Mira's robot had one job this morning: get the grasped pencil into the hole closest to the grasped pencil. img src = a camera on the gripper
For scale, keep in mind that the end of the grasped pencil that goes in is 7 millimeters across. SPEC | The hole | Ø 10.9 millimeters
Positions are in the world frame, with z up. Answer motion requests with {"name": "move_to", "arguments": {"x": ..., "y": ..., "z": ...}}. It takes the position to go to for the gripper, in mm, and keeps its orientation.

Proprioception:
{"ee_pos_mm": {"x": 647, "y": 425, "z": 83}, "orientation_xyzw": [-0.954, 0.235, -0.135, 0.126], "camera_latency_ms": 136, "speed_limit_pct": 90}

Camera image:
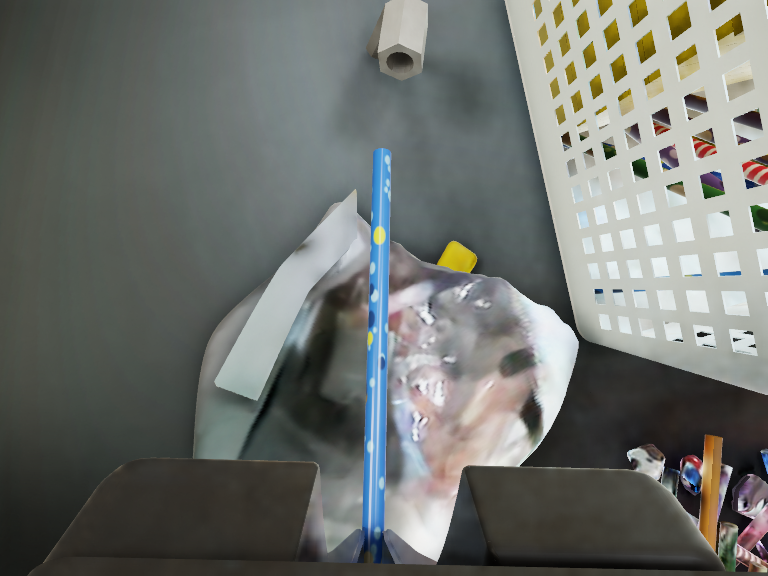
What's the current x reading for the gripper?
647 mm
